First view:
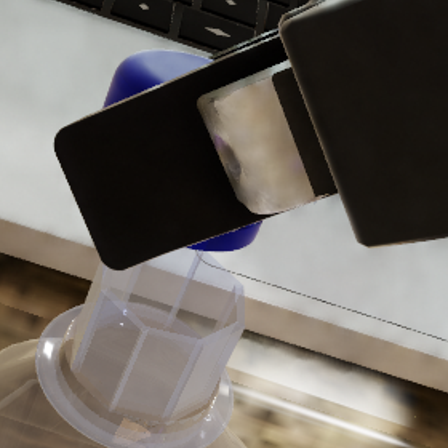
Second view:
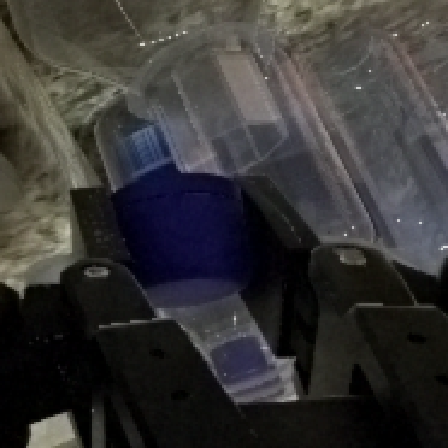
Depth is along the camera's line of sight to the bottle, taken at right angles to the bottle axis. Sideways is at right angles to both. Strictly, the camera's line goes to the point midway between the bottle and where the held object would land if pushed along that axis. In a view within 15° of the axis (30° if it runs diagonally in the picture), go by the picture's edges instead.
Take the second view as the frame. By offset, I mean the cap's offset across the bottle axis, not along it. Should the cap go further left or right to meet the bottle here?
right
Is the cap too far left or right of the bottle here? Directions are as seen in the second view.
left
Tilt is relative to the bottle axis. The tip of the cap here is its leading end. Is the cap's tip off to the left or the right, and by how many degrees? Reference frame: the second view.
The right, 13°
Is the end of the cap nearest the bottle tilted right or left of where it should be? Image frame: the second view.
right
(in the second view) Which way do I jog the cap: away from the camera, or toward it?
toward
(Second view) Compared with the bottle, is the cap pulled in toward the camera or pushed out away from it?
Pushed out
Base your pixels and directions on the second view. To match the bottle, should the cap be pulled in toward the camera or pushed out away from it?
Pulled in
